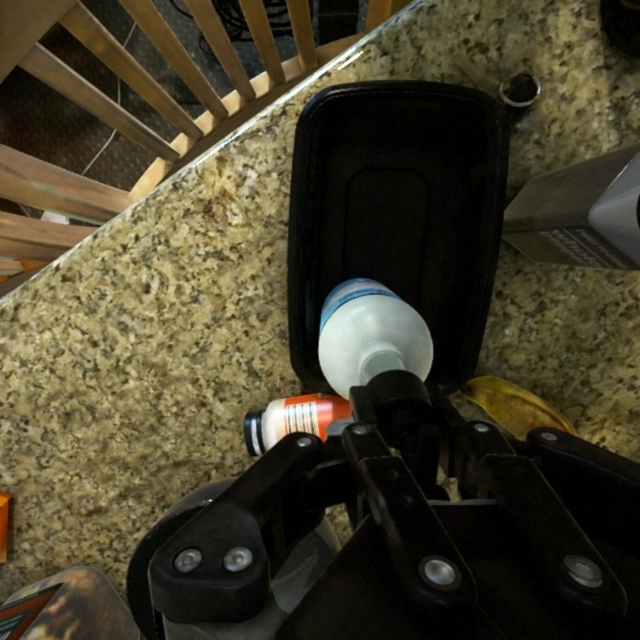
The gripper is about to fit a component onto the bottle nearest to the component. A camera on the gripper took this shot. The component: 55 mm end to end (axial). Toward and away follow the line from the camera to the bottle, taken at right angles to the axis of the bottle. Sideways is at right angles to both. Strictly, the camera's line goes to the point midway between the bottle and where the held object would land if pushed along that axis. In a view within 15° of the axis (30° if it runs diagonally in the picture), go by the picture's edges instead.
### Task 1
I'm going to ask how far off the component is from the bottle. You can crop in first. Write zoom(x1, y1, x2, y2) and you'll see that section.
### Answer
zoom(290, 270, 540, 520)
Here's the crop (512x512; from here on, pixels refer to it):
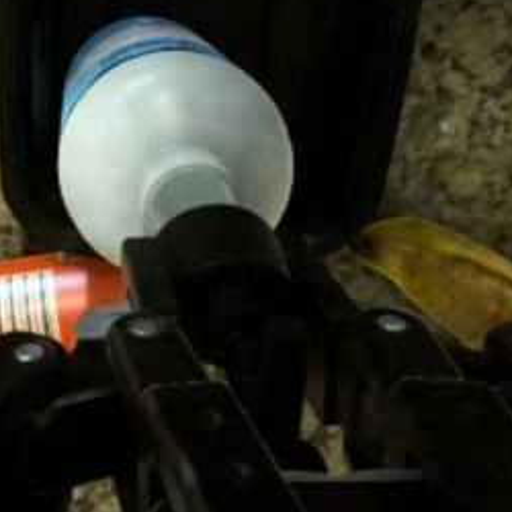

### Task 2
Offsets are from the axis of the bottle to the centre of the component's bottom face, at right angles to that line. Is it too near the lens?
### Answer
No

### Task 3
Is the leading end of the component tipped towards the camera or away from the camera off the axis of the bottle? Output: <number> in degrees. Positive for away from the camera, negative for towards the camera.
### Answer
-16

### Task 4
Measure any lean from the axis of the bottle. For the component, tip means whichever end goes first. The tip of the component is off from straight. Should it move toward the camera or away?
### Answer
away
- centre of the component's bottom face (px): [212, 253]
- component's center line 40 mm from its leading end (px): [255, 406]
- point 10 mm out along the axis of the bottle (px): [200, 226]
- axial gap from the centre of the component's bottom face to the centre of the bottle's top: 17.2 mm
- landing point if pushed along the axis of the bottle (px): [199, 225]
